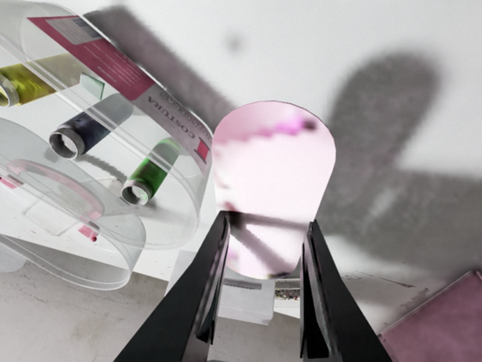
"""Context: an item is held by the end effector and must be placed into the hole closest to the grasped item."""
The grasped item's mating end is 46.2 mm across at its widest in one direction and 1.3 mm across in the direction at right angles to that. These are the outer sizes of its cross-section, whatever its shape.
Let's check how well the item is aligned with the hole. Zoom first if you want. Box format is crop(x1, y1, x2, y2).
crop(30, 50, 320, 340)
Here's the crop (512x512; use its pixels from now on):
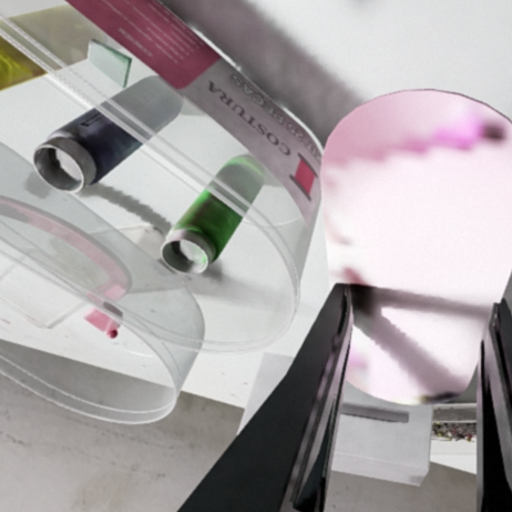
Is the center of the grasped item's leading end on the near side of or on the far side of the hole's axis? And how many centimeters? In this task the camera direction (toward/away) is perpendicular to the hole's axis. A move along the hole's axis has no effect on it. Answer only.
0.37 cm to the near side
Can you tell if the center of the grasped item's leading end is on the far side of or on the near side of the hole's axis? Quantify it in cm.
0.37 cm to the near side
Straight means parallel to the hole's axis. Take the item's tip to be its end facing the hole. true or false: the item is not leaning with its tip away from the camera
true
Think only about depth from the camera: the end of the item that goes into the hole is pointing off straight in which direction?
Toward the camera
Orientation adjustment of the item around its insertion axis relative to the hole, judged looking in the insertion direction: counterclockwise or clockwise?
counterclockwise
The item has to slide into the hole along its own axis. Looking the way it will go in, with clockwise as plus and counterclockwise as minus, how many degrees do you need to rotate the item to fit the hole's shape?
-2°
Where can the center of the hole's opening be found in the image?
(352, 409)
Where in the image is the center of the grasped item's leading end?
(397, 401)
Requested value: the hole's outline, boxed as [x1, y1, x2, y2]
[296, 394, 409, 422]
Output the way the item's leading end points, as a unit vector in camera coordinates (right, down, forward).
[-0.02, 0.71, 0.70]
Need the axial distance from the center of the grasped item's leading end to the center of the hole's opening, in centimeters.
2.66
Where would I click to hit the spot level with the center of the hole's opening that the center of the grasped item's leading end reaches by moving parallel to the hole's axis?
(393, 421)
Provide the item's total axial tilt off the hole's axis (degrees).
7
